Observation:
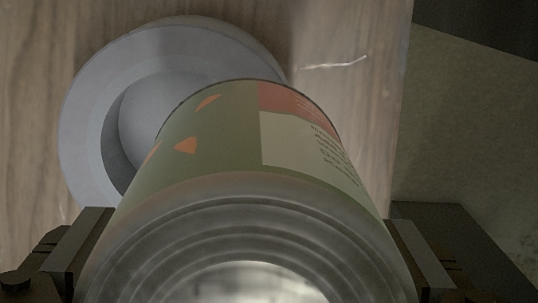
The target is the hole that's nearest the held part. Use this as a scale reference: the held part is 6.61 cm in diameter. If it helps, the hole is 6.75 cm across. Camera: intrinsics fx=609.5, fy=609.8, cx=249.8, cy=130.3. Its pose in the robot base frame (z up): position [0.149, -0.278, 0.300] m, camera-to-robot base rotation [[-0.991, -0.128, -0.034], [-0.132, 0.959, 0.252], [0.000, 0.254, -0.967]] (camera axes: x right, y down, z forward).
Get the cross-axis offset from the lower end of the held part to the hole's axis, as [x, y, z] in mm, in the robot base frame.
[28.0, 10.5, 0.0]

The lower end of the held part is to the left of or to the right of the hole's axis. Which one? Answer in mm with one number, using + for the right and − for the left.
27.1

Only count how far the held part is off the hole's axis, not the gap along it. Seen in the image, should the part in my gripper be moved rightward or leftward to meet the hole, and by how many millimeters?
Leftward, 27.1 mm

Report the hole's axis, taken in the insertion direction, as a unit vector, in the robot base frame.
[0.00, 0.00, -1.00]

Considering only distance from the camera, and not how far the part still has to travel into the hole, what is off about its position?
It is too close to the camera

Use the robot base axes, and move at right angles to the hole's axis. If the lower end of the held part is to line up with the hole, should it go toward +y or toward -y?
+y

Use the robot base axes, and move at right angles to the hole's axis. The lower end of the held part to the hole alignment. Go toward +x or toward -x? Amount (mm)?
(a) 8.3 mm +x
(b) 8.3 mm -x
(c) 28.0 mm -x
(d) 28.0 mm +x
d

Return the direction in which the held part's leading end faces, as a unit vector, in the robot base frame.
[0.00, 0.01, -1.00]

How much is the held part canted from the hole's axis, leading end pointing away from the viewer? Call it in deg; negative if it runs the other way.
0
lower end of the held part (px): [247, 173]
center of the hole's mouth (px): [179, 148]
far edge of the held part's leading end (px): [227, 260]
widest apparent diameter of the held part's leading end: 195 px
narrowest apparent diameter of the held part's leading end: 184 px
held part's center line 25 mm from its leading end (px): [247, 199]
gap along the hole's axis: 52.9 mm
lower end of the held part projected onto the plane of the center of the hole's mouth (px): [248, 133]
